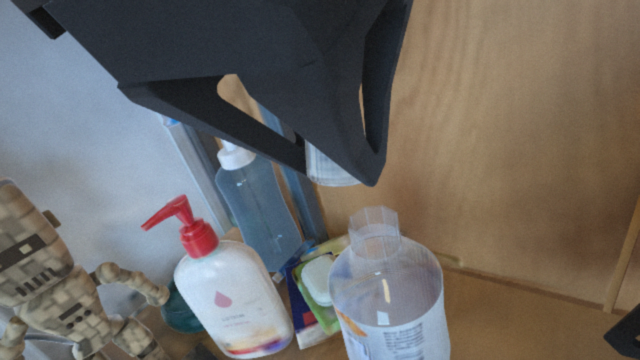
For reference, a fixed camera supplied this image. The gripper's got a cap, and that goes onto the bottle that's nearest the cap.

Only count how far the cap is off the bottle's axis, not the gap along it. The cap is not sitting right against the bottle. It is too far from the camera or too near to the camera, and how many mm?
Too far from the camera, by 4.1 mm.

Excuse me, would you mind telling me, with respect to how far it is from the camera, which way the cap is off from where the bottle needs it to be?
Too far from the camera

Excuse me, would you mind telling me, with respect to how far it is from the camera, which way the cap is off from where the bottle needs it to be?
Too far from the camera

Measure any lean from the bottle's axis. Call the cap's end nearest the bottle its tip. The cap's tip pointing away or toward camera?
toward

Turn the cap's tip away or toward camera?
away

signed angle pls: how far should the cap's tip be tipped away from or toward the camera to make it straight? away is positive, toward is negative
+13°

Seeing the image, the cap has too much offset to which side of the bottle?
The left

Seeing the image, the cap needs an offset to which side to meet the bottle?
The right

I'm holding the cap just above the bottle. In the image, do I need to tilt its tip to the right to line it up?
Yes
